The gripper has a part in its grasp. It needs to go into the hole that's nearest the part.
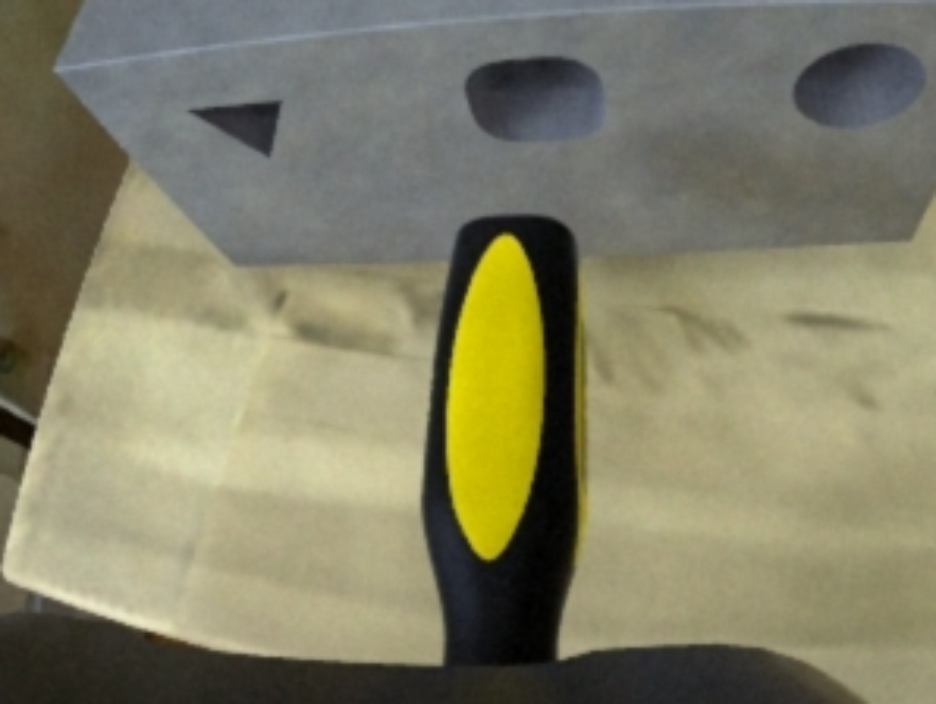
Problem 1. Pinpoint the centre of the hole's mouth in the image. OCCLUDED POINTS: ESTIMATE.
(536, 102)
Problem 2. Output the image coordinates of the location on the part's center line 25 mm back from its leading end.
(512, 358)
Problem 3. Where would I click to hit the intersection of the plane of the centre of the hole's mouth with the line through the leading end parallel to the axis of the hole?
(526, 110)
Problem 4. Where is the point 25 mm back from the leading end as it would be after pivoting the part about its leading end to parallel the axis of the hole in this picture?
(513, 358)
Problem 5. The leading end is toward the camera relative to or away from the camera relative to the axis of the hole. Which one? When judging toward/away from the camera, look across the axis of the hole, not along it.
away
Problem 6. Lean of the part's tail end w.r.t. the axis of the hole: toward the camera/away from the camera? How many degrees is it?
0°
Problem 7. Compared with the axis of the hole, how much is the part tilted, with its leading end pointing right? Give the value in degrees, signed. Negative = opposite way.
0
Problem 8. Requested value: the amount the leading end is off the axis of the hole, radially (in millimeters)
3.5
